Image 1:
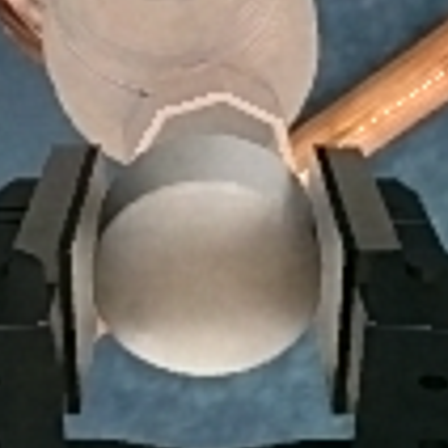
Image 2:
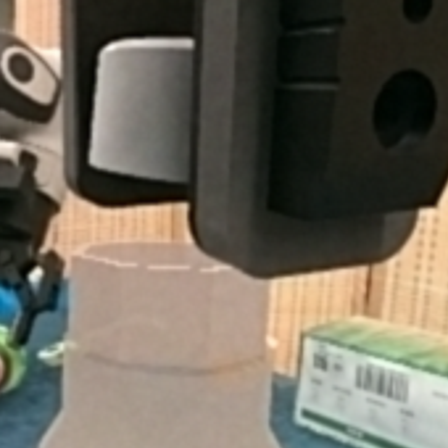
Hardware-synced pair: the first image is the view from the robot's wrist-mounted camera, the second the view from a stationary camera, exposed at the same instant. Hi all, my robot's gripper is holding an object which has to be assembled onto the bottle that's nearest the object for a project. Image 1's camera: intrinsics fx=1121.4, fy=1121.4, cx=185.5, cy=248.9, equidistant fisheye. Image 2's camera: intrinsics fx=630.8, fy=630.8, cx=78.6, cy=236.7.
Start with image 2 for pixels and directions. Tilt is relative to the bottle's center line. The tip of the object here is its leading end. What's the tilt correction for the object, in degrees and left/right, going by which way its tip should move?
5° right
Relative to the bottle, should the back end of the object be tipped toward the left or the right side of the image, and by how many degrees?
Toward the left side, 5 degrees
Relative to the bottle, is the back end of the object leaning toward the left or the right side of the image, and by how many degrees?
Toward the right side, 5 degrees
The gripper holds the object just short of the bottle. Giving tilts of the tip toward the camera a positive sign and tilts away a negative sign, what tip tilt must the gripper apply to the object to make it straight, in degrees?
+3°
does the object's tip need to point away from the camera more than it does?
no
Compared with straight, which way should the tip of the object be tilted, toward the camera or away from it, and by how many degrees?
Toward the camera, 3°
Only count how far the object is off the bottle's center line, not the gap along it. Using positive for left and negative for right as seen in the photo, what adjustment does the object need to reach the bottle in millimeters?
+5 mm
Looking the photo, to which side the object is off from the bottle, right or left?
Right
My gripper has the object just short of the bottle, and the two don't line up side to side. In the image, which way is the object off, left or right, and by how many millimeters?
Right, 5 mm
